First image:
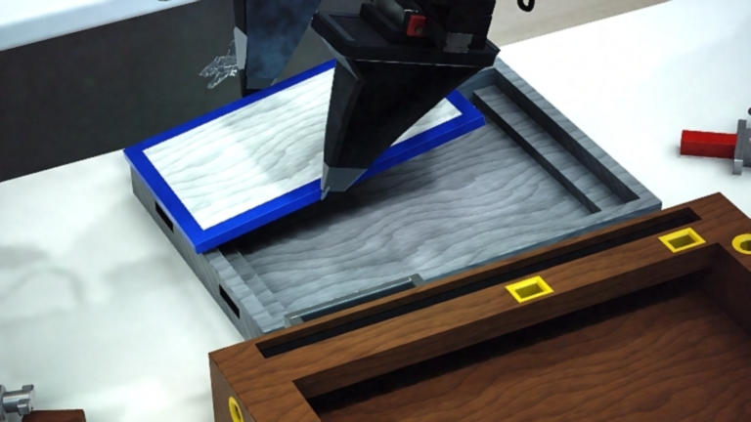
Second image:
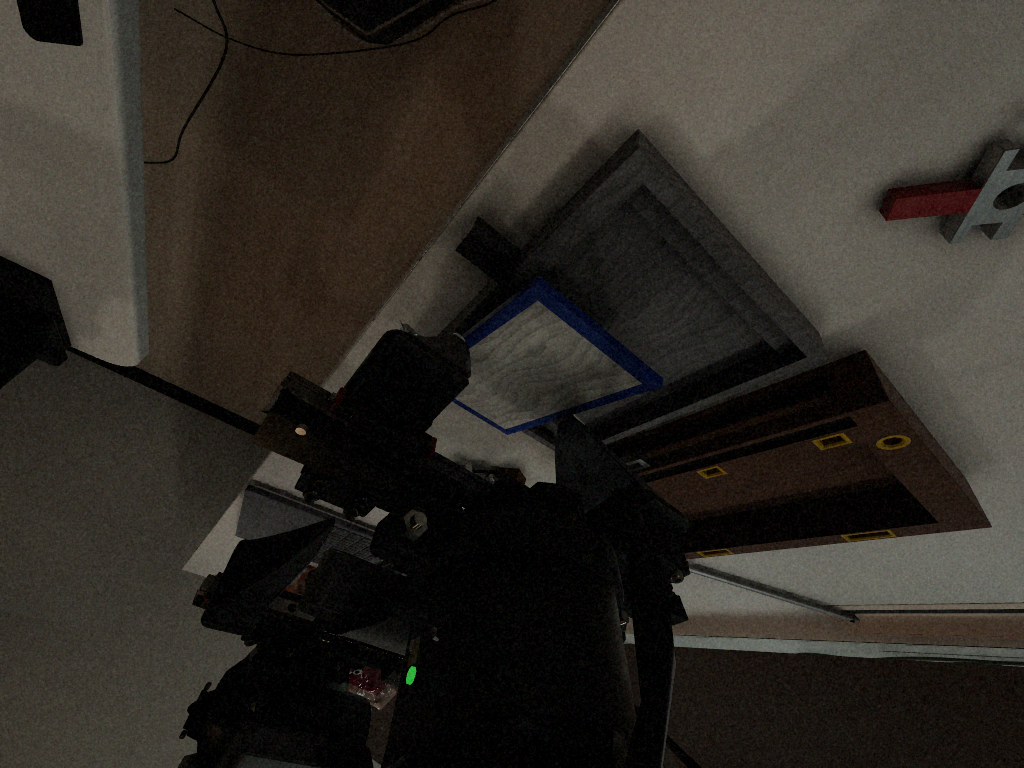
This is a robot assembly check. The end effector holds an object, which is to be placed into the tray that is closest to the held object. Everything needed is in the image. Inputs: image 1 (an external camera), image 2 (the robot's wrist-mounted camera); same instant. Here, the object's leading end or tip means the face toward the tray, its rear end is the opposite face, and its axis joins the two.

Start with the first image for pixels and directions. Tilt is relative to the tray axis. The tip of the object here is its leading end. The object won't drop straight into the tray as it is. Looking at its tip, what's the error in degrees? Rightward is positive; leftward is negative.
+8°
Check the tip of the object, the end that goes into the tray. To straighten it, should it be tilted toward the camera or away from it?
Toward the camera
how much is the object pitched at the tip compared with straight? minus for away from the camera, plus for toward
-3°
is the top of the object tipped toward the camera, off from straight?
yes
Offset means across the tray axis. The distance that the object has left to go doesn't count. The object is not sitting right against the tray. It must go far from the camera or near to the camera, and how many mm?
Near to the camera, by 14 mm.
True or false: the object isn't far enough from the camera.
False
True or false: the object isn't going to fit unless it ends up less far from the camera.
True
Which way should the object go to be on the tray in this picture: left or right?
right
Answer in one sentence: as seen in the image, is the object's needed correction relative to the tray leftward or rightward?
Its needed correction is rightward.
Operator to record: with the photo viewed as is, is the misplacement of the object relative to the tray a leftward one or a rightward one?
Leftward
